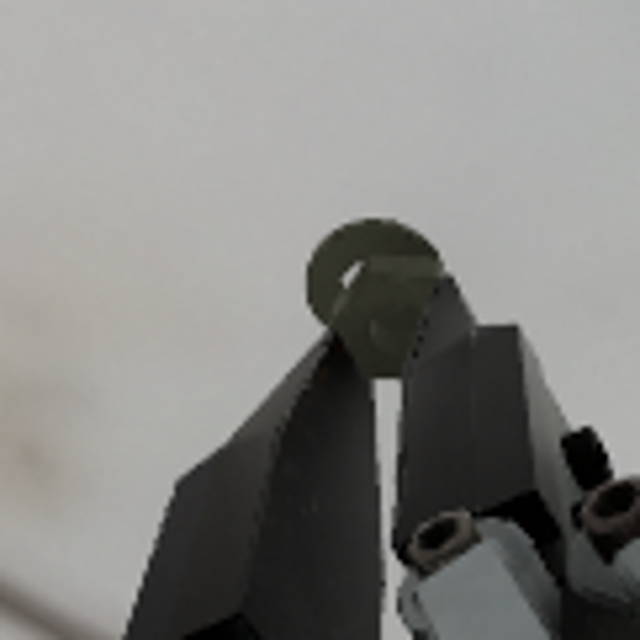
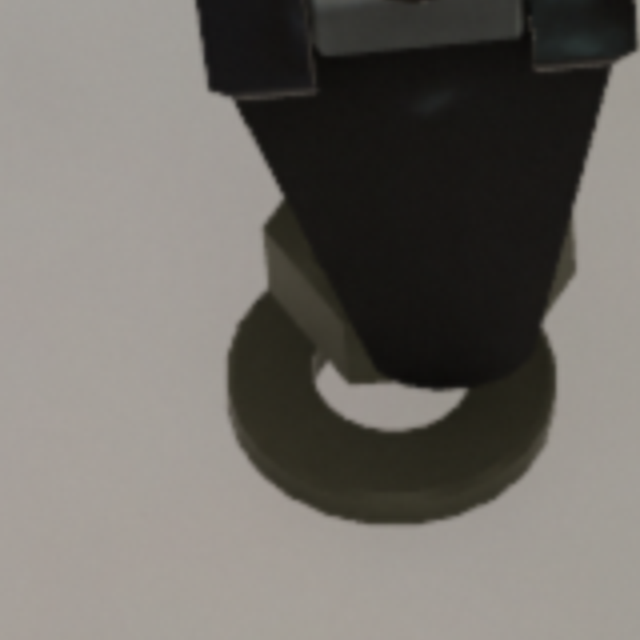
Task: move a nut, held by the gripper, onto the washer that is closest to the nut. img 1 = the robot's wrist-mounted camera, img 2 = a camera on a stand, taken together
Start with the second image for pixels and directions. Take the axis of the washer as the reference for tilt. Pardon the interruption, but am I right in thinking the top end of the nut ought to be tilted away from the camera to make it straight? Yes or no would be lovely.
No
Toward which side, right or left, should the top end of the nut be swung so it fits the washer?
right
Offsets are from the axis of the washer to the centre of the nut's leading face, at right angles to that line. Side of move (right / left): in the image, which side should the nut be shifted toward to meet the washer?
Left
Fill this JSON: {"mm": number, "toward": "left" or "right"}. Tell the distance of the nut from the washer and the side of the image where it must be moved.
{"mm": 1.5, "toward": "left"}
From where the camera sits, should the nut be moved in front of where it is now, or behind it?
in front
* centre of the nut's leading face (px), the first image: (400, 305)
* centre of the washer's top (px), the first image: (375, 289)
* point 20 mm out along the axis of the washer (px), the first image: (366, 389)
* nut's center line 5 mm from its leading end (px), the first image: (399, 325)
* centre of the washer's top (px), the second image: (391, 368)
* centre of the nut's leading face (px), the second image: (423, 292)
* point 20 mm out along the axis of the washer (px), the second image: (402, 115)
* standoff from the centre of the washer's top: 3.0 mm
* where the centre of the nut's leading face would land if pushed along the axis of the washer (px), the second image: (421, 329)
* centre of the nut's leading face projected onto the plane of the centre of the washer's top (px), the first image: (400, 292)
